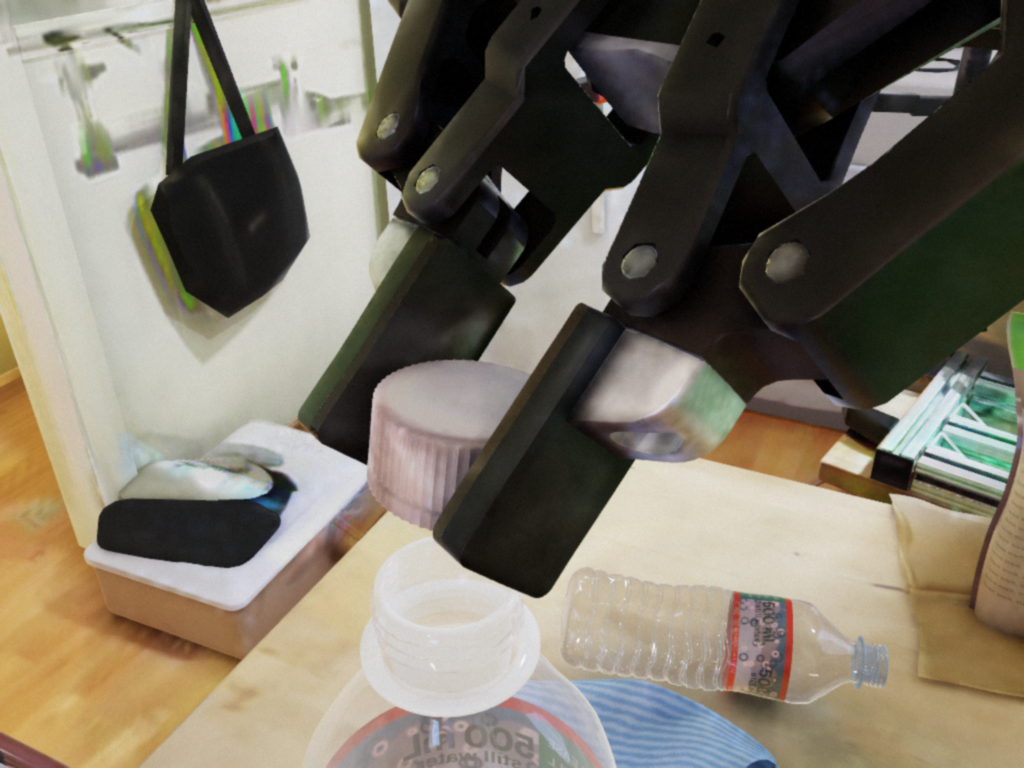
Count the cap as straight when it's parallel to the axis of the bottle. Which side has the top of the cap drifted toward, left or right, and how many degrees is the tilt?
Right, 7°
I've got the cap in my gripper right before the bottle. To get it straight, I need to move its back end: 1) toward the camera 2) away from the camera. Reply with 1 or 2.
1
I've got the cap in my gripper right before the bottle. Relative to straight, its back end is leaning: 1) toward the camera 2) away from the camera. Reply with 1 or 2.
2
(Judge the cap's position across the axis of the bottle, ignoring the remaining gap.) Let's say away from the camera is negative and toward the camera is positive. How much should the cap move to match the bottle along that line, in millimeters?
-1.1 mm
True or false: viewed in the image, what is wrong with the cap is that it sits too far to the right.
True
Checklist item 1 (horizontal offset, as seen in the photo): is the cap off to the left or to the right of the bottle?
Right
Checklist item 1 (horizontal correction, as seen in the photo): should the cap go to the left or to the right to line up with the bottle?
Left
